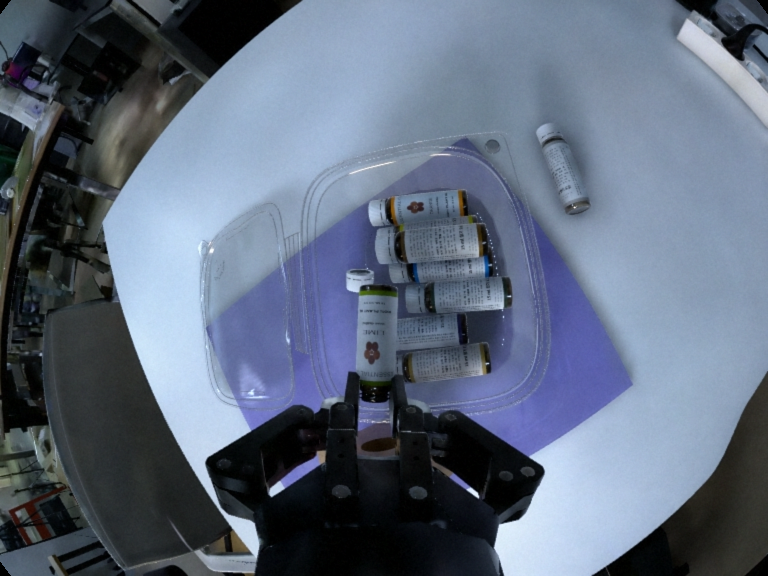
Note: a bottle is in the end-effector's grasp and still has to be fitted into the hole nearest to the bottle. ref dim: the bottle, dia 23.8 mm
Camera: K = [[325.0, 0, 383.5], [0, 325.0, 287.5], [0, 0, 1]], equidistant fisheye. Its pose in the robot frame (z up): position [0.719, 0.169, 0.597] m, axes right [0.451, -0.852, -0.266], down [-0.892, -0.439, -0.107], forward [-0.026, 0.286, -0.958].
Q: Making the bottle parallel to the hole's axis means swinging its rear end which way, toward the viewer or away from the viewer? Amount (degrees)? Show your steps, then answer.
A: If it were straight, the bottle would be seen about 80° from end-on
It's seen about 77° from end-on
Its rear end leans 80 - 77 = 3° toward the viewer, so its leading end points away from the viewer
Answer: Away, 3 deg
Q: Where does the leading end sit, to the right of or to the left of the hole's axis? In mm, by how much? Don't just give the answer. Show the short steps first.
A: Leading end at [374, 400], hole at [381, 444]
Gap along the axis ≈ 30.6 mm
Pushed straight in, it lands at [382, 446]
Its miss has a component of 0.1 px to the right
Scale that way ≈ 1.59 px/mm
Offset = 0.1 / 1.59 = 0.1 mm
Answer: Right, 0.1 mm
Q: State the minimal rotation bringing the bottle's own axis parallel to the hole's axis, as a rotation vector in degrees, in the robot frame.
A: [1, -1, 11]
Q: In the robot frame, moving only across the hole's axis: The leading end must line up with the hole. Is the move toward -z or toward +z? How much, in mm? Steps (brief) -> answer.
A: Move to the right ≈ -0.1 mm, along [0.57, -0.75, -0.33]
Move away from the viewer ≈ 4.1 mm, along [-0.20, 0.26, -0.95]
z: -0.1 × -0.33 + 4.1 × -0.95 = -3.9 mm
Answer: -z, 3.9 mm
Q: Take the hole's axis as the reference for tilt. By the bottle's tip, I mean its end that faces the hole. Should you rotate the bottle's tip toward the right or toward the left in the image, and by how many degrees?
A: Toward the right, 11°
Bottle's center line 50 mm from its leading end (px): [377, 319]
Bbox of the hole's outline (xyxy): [360, 437, 403, 451]
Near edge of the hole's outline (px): [383, 451]
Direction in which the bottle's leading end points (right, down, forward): [-0.04, 0.99, -0.12]
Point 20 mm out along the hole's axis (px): [376, 414]
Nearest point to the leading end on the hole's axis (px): [374, 398]
